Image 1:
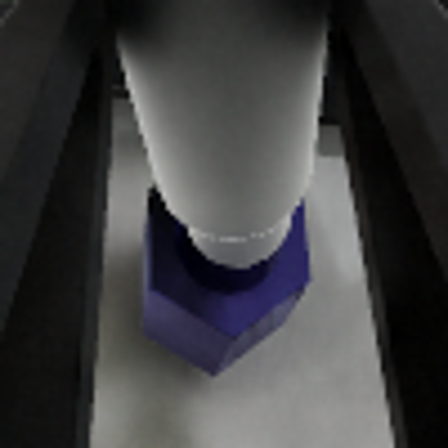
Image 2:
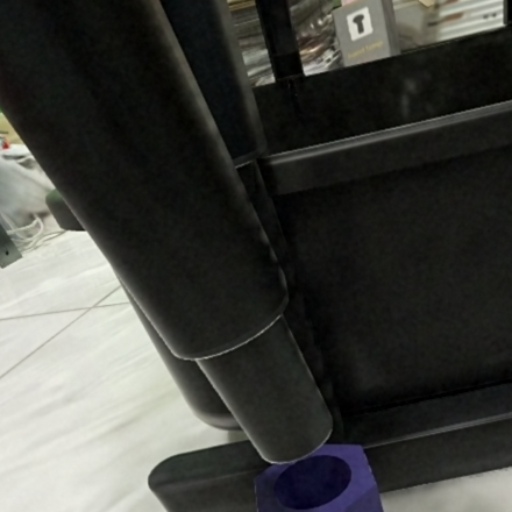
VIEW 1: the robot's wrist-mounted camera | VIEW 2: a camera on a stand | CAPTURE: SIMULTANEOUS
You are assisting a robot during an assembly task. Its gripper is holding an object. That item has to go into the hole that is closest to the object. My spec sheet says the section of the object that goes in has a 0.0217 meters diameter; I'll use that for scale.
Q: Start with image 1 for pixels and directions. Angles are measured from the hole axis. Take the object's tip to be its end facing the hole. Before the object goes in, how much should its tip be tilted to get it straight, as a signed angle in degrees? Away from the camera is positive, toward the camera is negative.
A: -4°
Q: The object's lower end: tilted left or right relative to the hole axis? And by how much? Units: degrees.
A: Right, 7°
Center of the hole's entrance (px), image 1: (228, 233)
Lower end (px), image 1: (238, 210)
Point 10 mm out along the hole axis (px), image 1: (233, 219)
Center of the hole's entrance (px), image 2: (312, 480)
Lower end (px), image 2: (296, 436)
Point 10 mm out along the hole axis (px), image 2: (302, 454)
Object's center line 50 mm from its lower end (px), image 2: (185, 244)
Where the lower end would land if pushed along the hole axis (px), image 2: (313, 480)
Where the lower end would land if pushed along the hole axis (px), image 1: (230, 233)
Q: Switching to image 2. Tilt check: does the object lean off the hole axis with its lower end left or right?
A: Right
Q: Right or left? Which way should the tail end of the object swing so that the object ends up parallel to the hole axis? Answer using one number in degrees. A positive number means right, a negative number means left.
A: 8
